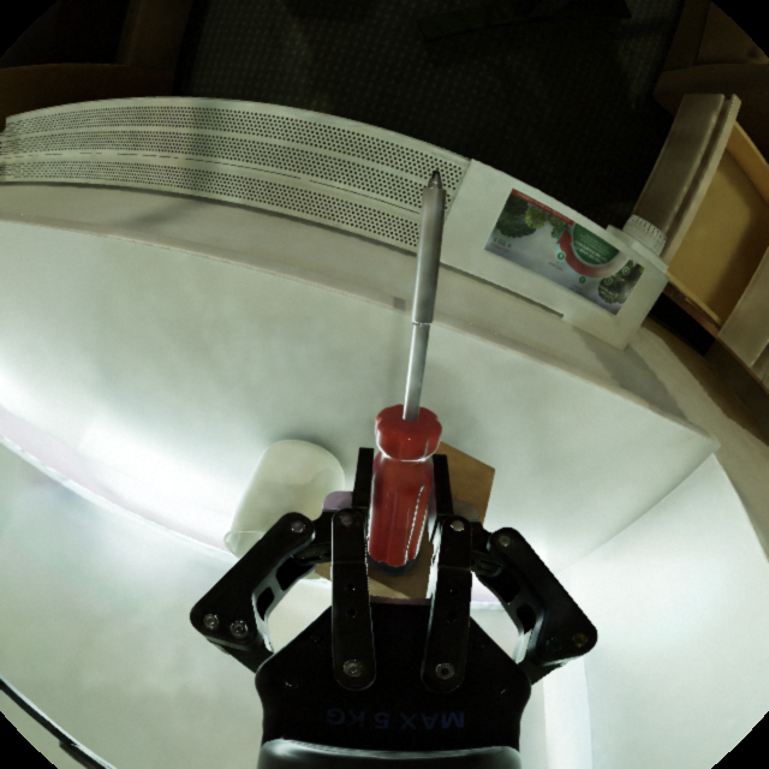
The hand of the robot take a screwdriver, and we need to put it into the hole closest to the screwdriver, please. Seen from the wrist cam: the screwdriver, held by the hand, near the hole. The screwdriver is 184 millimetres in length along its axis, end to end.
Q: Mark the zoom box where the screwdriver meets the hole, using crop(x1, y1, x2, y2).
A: crop(350, 400, 580, 630)
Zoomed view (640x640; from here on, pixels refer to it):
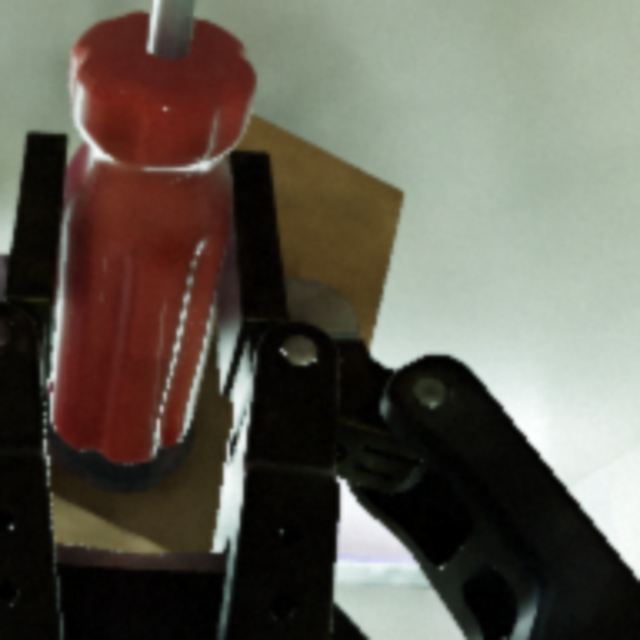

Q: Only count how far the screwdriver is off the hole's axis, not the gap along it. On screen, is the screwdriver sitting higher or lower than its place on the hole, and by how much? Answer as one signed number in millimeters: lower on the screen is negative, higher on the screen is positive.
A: -1.9 mm

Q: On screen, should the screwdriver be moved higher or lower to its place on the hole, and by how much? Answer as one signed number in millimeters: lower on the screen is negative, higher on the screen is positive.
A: +1.9 mm

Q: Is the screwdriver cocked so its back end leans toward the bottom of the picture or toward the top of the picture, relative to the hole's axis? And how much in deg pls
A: Up, 13.8°

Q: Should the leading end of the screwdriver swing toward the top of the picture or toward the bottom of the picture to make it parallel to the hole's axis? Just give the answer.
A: Up

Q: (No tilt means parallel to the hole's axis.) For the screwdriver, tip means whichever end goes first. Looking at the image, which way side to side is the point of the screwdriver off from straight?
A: Right
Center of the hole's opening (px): (114, 412)
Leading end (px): (119, 413)
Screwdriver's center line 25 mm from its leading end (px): (130, 333)
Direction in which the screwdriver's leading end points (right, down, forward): [-0.07, 0.90, 0.43]
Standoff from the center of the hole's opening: 4.0 mm
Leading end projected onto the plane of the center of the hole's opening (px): (112, 420)
